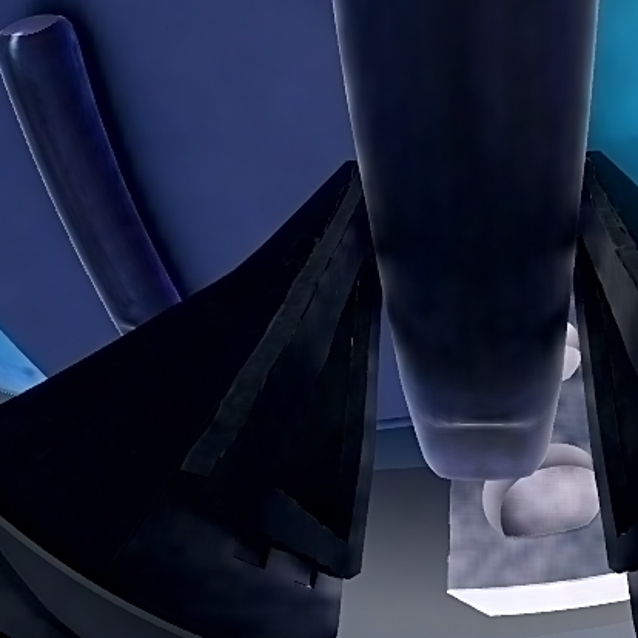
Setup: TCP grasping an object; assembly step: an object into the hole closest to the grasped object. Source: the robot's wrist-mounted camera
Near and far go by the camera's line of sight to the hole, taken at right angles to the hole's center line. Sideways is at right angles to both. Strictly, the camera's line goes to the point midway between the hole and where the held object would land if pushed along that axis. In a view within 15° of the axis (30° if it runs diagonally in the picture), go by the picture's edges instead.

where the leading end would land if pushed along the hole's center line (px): (511, 472)

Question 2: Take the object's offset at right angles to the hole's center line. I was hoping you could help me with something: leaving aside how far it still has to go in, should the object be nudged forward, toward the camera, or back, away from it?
forward

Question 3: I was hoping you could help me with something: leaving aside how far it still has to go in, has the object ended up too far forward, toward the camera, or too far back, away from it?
back
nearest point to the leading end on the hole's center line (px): (518, 456)
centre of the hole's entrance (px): (542, 491)

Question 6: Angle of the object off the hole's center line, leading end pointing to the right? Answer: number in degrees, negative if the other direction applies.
-10.4

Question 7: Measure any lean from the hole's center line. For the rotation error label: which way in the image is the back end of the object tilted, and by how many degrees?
Right, 10.4°
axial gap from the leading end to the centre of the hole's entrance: 27 mm

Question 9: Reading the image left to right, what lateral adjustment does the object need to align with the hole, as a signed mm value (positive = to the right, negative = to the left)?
+4 mm

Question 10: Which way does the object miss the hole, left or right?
left

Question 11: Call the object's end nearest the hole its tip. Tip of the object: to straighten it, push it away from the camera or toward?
Toward

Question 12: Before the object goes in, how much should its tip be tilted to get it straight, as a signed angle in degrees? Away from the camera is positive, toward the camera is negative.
-12.7°
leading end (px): (484, 435)
